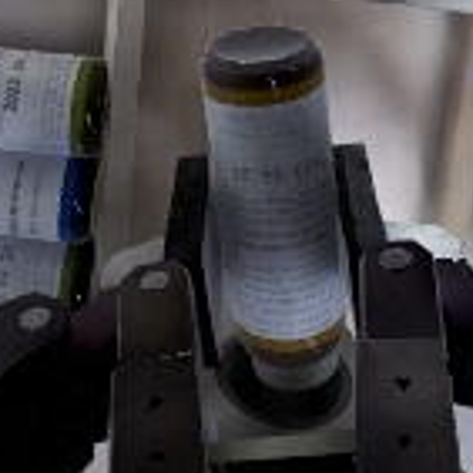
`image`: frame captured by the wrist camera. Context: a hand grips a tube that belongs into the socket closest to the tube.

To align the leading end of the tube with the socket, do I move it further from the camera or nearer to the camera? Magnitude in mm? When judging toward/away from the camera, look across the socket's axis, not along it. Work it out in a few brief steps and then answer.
Leading end at [295, 358], socket at [283, 373]
Gap along the axis ≈ 2.1 mm
Pushed straight in, it lands at [294, 367]
Its miss has a component of 8.4 px further from the camera
Scale that way ≈ 3.43 px/mm
Offset = 8.4 / 3.43 = 2.4 mm
=> Nearer, 2.4 mm
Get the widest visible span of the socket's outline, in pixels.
121 px
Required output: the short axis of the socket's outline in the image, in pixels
86 px
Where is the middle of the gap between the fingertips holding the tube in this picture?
[277, 192]
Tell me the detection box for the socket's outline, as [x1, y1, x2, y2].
[224, 331, 343, 420]
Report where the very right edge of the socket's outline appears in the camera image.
[343, 386]
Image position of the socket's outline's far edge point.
[290, 333]
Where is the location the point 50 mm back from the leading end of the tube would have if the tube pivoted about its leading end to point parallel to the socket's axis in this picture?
[328, 145]
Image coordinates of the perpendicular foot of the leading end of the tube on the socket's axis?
[284, 365]
